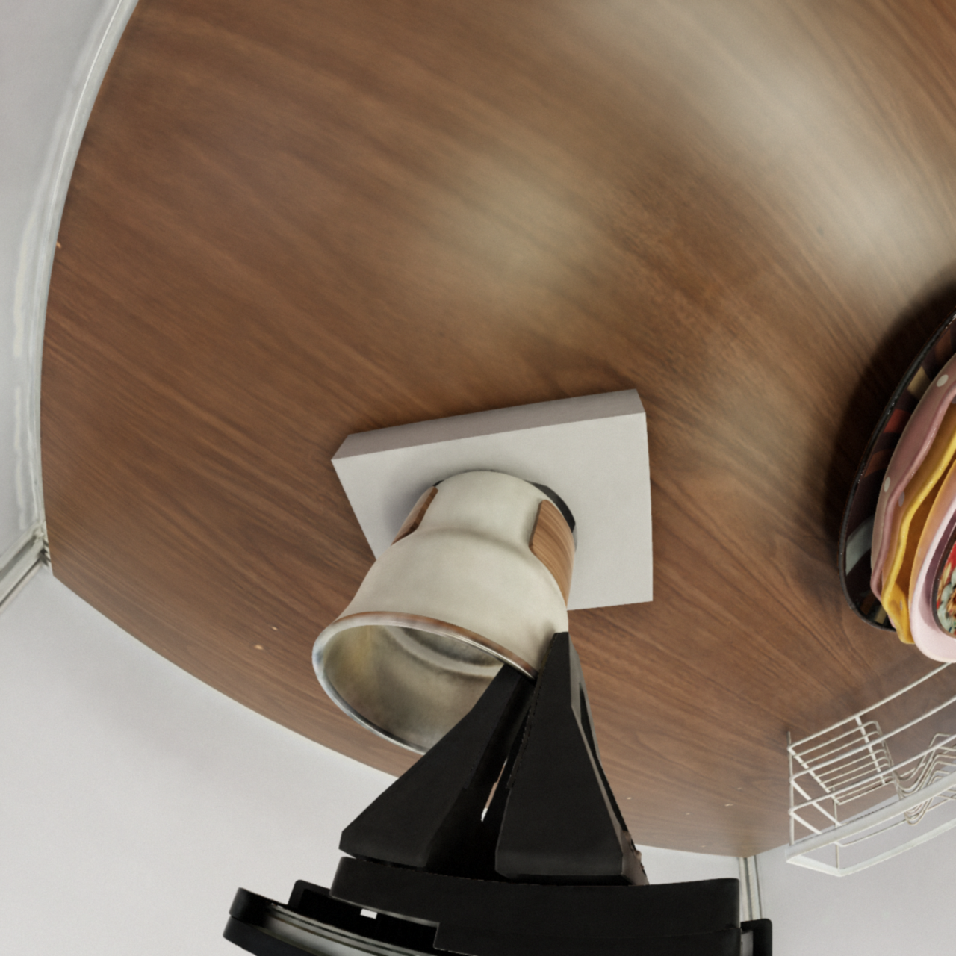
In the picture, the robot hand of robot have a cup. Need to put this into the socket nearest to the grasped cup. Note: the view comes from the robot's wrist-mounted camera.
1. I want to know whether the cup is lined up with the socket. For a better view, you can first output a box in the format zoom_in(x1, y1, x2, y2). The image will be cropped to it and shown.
zoom_in(200, 410, 700, 910)
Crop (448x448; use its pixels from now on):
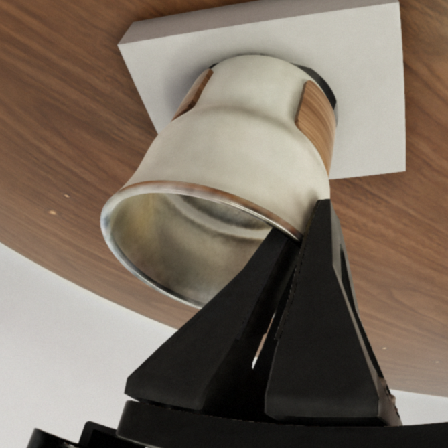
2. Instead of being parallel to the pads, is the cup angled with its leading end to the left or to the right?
Right
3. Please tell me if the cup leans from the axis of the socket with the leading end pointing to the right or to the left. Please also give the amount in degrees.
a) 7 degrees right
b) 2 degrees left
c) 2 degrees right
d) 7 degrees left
a
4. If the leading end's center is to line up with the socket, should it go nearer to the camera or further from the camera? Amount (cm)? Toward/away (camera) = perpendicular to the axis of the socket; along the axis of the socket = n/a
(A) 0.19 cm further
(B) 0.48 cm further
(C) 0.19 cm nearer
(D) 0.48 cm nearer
B
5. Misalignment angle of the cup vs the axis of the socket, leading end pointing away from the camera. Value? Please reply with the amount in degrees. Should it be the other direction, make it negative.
1
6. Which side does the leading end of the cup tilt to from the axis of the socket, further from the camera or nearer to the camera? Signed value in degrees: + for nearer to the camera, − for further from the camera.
-1
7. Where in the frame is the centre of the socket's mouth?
[262, 116]
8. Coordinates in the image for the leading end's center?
[262, 113]
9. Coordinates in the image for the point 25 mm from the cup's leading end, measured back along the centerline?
[249, 149]
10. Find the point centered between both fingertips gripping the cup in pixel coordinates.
[317, 213]
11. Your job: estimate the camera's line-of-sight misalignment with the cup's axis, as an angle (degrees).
41 degrees
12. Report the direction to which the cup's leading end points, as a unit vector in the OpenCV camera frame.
[0.24, -0.52, 0.82]
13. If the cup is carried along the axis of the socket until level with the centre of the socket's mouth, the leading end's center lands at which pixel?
[263, 108]
